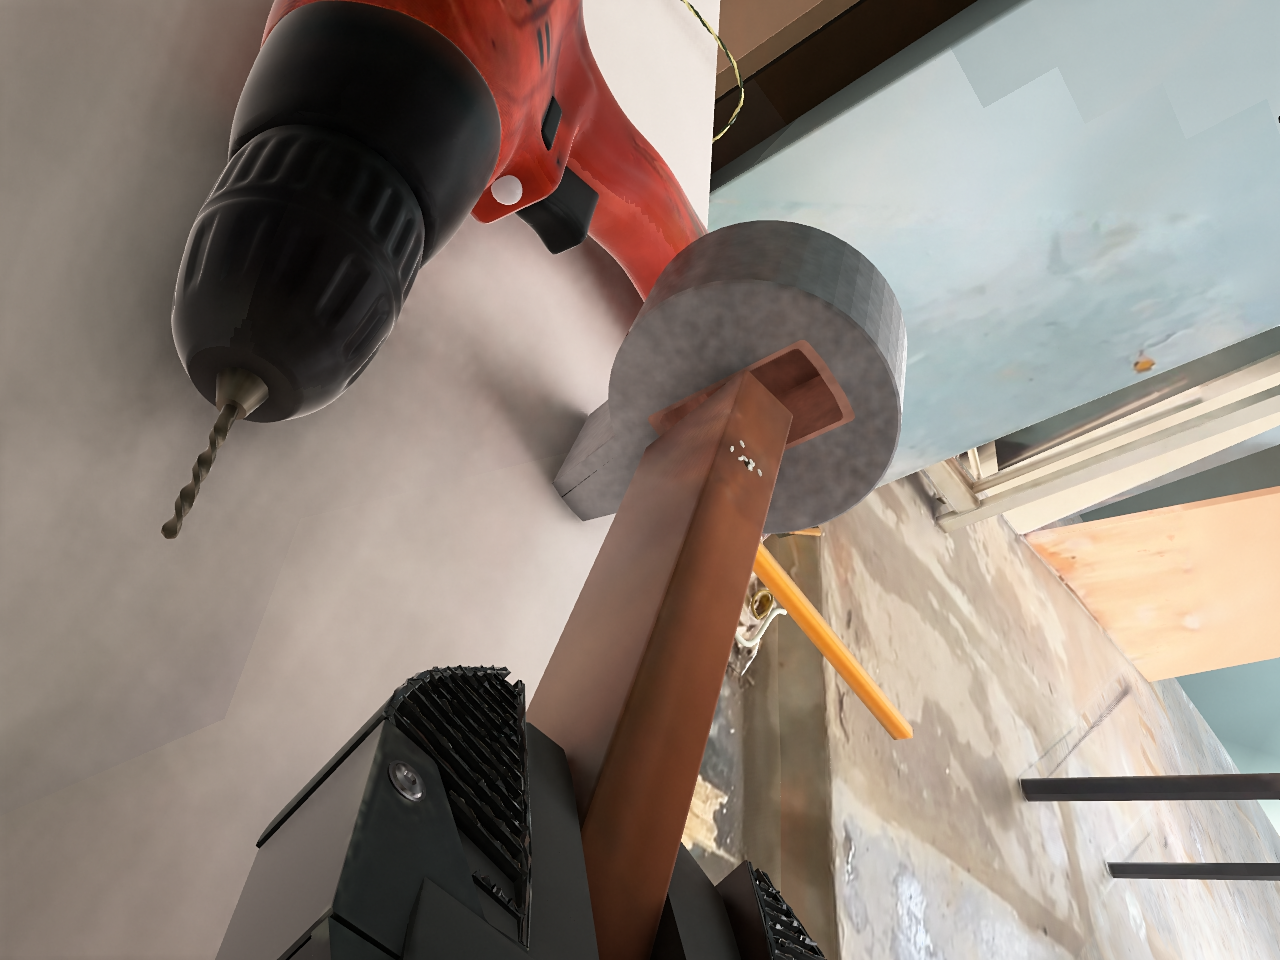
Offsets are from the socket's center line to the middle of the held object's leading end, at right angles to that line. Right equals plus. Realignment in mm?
7.1 mm
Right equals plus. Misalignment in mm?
-7.1 mm
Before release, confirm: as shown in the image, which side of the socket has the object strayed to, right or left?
Left
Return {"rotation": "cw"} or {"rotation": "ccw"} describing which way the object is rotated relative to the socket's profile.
{"rotation": "ccw"}
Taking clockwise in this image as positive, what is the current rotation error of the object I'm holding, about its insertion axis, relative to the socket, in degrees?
-11.8°
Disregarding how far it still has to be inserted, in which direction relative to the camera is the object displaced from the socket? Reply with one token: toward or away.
away
